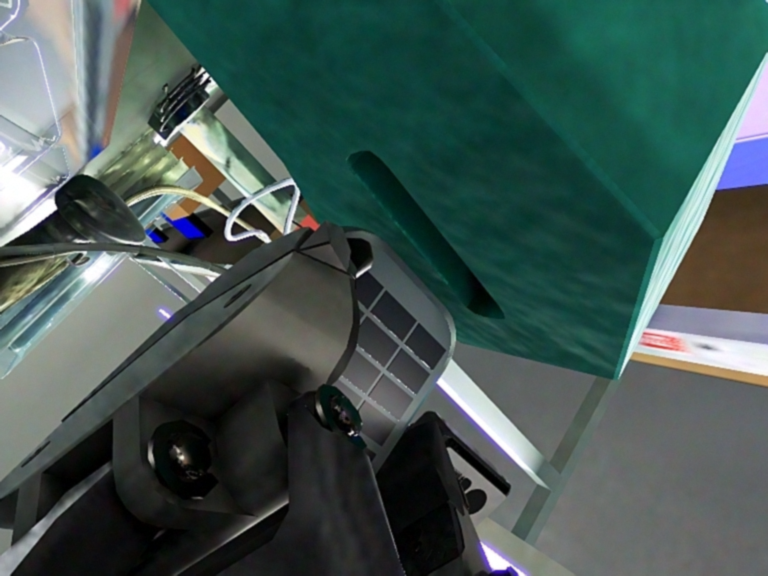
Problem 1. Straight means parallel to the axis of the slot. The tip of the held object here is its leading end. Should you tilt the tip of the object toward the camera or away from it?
away

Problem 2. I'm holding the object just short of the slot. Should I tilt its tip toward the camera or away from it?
Away from the camera.

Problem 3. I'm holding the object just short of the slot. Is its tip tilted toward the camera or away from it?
Toward the camera.

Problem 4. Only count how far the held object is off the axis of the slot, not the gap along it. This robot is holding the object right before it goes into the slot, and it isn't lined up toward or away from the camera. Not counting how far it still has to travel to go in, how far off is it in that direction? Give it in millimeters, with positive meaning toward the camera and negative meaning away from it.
-18.8 mm

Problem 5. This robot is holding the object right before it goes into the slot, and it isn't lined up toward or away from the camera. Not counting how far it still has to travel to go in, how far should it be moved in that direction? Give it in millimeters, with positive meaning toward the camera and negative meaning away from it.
+18.8 mm
